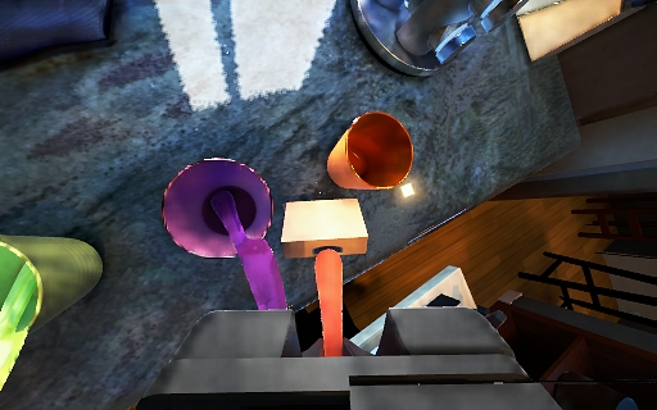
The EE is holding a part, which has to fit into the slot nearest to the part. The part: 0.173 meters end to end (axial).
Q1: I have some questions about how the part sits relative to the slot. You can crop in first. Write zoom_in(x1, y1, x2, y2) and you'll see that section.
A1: zoom_in(240, 190, 400, 350)
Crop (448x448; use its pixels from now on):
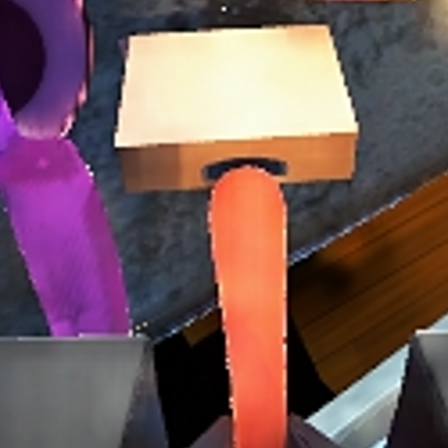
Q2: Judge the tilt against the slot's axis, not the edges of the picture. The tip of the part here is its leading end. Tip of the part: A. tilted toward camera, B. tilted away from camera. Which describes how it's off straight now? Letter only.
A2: A
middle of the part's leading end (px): (246, 170)
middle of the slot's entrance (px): (245, 167)
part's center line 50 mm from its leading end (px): (257, 334)
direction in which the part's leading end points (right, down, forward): [-0.06, -0.69, 0.72]
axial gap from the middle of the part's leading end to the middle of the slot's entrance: 1.3 mm
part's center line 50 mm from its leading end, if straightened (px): (258, 322)
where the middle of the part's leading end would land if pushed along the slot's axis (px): (245, 167)
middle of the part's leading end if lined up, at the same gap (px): (245, 171)
